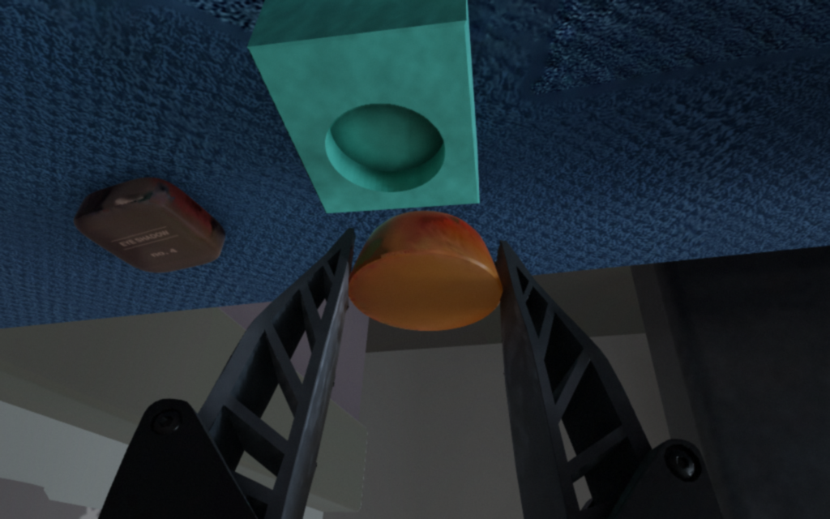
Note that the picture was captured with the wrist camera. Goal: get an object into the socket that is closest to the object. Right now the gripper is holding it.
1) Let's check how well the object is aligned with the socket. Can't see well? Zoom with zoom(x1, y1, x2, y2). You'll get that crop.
zoom(280, 0, 640, 360)
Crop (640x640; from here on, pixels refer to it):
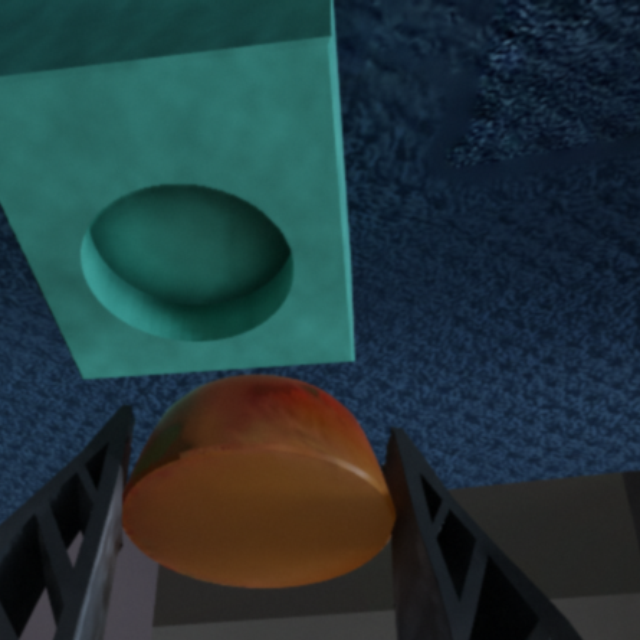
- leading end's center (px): [259, 434]
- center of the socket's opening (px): [187, 270]
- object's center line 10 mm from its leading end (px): [257, 488]
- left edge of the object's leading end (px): [159, 427]
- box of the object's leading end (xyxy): [160, 369, 360, 489]
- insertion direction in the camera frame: [0.04, -0.83, 0.55]
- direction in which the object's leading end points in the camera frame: [0.04, -0.82, 0.57]
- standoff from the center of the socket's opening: 3.70 cm
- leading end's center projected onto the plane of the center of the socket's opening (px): [265, 265]
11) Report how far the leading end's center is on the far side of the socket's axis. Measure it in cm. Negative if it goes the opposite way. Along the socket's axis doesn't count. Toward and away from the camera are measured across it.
-0.26
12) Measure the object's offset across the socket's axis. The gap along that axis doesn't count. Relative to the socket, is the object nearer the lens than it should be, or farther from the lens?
Nearer
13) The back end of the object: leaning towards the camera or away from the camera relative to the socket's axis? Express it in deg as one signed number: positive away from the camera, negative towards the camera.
-1
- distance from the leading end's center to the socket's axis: 1.42 cm
